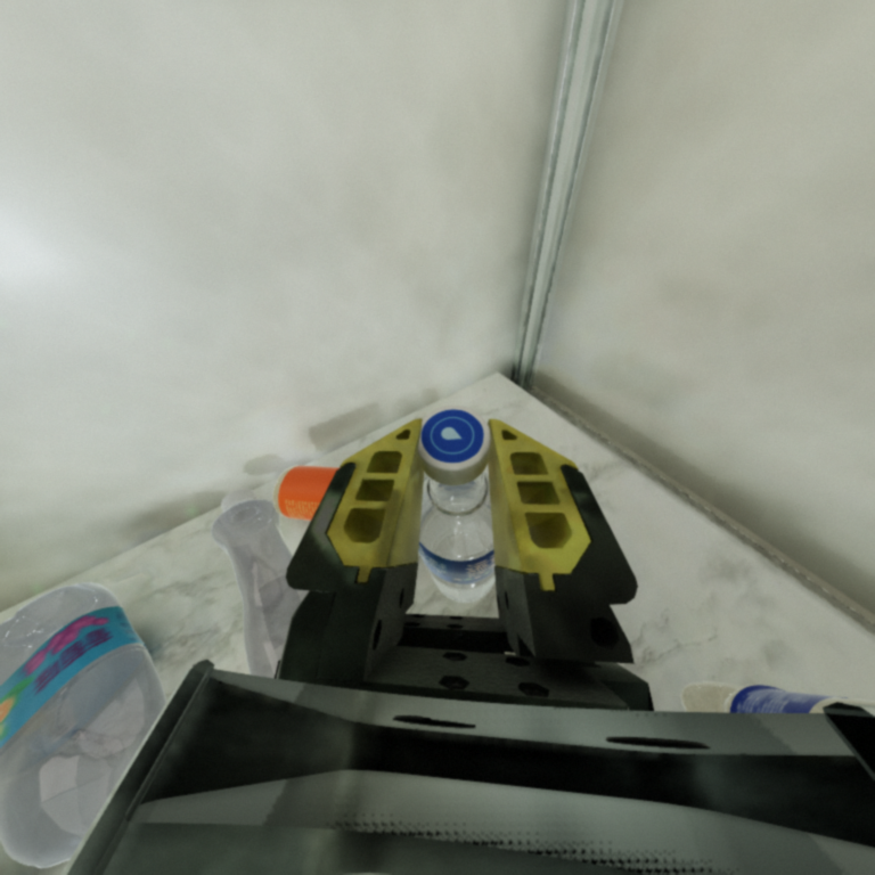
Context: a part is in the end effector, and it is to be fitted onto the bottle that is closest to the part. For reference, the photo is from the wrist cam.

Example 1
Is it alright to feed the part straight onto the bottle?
Not yet. Swing the part's rear end 9.6° farther from the camera, pivoting on its lower end. Move the part 3 mm closer to the camera. Then push it straight on.

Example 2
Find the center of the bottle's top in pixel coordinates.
[455, 470]

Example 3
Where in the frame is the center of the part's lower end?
[453, 452]

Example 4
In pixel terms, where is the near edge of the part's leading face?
[456, 485]

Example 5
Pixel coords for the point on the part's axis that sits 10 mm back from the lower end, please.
[452, 441]

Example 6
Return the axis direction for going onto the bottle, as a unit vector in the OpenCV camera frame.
[0.10, 0.64, 0.76]

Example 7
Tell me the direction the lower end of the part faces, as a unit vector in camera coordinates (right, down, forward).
[0.09, 0.51, 0.86]

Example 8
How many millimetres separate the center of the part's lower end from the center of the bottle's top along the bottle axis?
10 mm

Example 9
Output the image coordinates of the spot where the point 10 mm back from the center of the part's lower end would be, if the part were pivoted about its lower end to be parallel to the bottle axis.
[452, 437]

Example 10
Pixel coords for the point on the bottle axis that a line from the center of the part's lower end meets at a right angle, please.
[454, 457]

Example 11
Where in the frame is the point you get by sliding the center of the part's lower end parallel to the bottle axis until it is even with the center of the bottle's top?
[454, 465]

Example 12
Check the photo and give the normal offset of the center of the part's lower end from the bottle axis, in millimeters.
3
